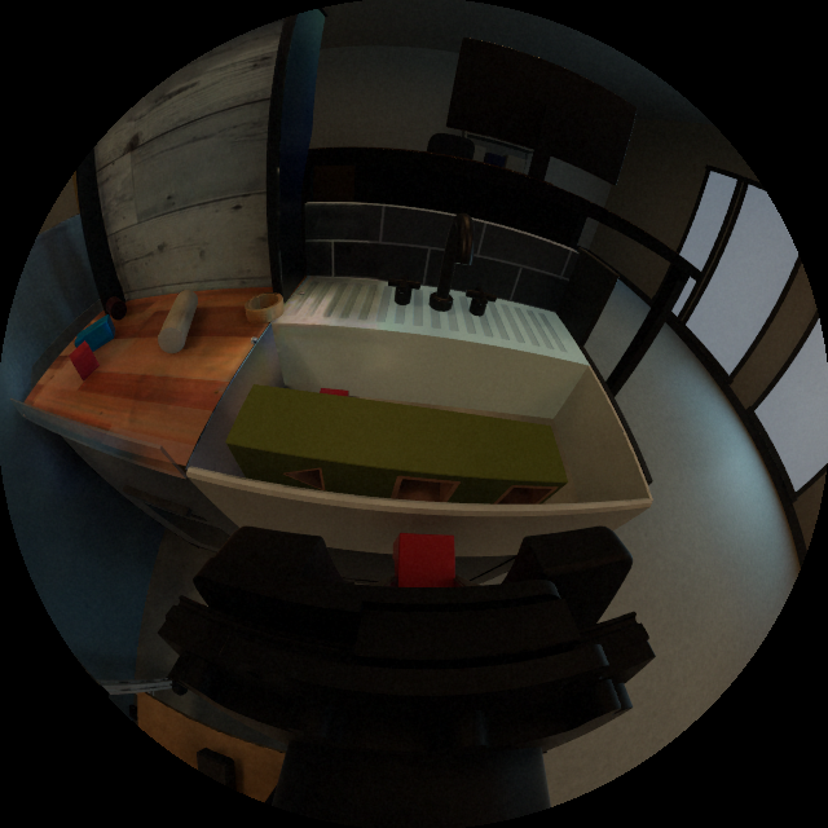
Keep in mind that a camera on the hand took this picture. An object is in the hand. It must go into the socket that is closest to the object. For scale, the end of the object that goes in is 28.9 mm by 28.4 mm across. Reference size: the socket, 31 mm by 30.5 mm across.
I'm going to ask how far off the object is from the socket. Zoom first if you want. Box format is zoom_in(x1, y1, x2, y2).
zoom_in(340, 430, 510, 600)
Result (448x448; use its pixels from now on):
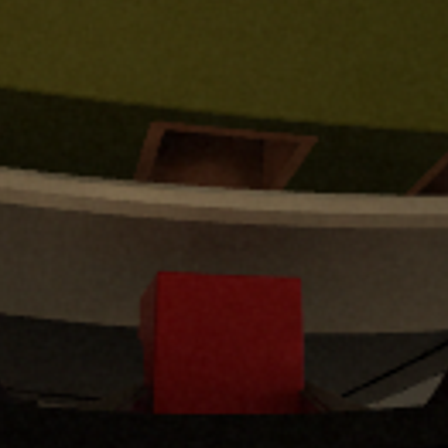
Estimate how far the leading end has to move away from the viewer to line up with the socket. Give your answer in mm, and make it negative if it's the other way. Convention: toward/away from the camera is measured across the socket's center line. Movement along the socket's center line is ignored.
6.8
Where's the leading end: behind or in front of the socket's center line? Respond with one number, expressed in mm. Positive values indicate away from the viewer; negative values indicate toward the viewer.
-6.8
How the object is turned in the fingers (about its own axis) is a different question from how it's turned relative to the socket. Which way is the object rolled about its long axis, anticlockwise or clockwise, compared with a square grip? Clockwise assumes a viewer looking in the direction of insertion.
Clockwise
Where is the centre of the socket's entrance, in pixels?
(219, 165)
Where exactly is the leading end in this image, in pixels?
(216, 287)
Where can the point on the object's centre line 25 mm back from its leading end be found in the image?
(214, 402)
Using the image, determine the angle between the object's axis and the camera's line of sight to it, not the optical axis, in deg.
78.2°
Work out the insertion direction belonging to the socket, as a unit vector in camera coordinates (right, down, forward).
[0.02, -0.75, 0.66]
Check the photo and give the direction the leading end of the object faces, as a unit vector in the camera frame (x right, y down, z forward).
[0.02, -0.80, 0.60]
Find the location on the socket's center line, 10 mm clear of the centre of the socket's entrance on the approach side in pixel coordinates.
(219, 203)
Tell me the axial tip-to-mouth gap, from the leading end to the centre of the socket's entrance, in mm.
32.5 mm
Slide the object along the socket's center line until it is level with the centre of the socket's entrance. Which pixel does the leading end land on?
(216, 152)
